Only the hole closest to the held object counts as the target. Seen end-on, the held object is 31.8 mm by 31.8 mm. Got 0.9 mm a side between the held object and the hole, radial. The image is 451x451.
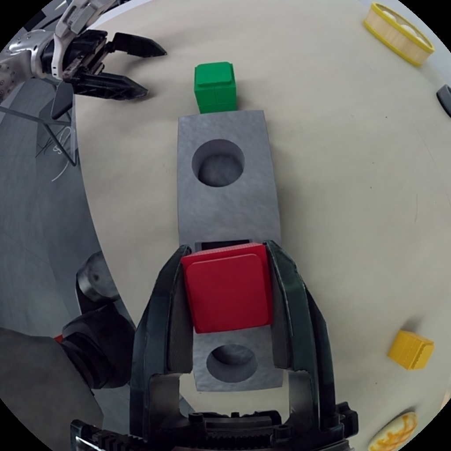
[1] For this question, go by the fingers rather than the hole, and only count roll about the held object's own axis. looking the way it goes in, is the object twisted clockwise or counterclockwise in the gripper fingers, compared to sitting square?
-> counterclockwise
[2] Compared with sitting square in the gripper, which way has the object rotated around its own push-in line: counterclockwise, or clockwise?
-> It has rotated counterclockwise, by 6 degrees.
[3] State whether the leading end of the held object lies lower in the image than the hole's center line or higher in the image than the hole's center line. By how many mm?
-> Lower, 2.7 mm
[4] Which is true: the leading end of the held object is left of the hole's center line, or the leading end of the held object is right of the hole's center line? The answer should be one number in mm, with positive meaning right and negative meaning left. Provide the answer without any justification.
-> 3.7
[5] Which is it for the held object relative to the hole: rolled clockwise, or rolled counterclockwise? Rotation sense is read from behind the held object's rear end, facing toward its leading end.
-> Counterclockwise
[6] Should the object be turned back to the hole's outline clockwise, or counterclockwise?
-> clockwise
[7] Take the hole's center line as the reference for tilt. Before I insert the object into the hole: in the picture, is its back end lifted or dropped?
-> Dropped
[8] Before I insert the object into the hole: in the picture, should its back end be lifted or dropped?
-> Lifted
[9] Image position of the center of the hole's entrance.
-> x=225, y=269
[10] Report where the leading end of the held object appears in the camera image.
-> x=231, y=274
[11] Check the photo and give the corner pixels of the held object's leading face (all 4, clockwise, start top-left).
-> x=199, y=251, x=255, y=242, x=263, y=296, x=208, y=304
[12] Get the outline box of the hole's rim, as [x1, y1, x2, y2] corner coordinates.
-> [194, 238, 255, 298]
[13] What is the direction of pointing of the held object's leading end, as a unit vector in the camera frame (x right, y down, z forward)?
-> [0.06, 0.07, 1.00]
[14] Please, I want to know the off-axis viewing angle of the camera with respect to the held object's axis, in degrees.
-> 11 degrees
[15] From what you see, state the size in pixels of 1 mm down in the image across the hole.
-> 1.7
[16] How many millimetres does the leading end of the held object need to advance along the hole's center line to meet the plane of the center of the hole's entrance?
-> Can't tell exactly when looking along the axis: probably 0 to 9 mm. A side view would settle it.
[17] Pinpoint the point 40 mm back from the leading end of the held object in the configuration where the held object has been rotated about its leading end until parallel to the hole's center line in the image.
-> x=229, y=291
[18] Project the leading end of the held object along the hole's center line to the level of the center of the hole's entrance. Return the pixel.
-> x=231, y=273
